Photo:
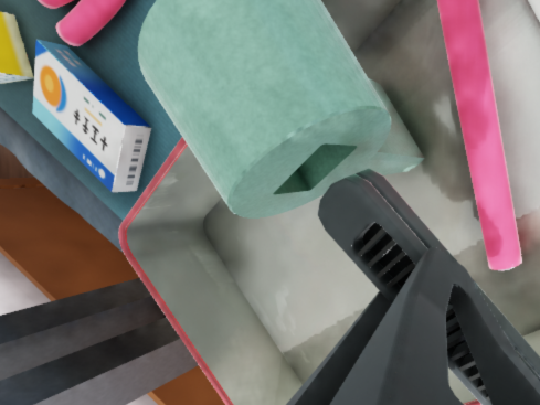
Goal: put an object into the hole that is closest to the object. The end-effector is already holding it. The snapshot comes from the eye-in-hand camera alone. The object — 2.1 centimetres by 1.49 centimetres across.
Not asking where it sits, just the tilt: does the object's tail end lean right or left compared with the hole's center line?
right

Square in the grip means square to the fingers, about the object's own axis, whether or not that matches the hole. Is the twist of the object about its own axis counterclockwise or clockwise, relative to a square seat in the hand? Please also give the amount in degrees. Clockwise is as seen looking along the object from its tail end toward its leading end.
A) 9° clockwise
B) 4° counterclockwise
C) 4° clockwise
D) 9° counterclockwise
B

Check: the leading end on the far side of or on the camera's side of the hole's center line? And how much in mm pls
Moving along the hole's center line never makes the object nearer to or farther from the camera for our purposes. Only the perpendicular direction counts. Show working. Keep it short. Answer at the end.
Leading end at (338, 186), hole at (315, 170)
Gap along the axis ≈ 9.4 mm
Pushed straight in, it lands at (322, 159)
Its miss has a component of 5.3 px towards the camera
Scale that way ≈ 1.15 px/mm
Offset = 5.3 / 1.15 = 4.6 mm
Final answer: camera's side, 4.6 mm

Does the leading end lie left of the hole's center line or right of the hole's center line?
right

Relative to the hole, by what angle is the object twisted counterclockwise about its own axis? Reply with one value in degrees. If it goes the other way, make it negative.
8

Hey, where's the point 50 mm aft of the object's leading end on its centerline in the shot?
(444, 305)
